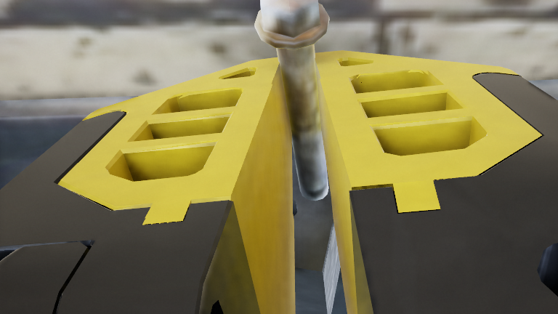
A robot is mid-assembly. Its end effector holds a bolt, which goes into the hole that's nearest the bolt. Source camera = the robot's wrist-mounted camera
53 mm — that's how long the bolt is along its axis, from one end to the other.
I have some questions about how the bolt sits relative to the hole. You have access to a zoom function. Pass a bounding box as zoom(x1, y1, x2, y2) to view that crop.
zoom(230, 70, 400, 240)
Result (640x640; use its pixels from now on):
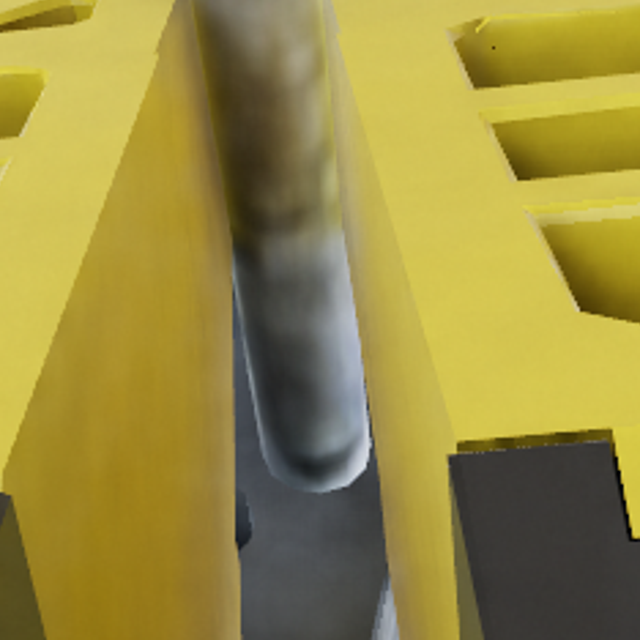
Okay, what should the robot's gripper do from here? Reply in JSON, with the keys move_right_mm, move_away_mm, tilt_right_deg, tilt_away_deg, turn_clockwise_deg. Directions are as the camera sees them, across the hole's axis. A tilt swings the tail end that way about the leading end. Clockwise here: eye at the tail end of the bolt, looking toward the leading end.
{"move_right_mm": -7.4, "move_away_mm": 2.4, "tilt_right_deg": 1, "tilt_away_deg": 0, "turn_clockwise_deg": 0}
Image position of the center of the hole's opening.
(199, 520)
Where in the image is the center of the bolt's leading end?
(316, 449)
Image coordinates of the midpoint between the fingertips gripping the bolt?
(267, 53)
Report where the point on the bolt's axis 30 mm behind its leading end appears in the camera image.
(269, 100)
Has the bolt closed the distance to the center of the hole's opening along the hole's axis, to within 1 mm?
No
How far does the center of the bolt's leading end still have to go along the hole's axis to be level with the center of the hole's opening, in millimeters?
9 mm
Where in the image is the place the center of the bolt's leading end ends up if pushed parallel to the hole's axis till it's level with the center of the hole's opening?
(325, 535)
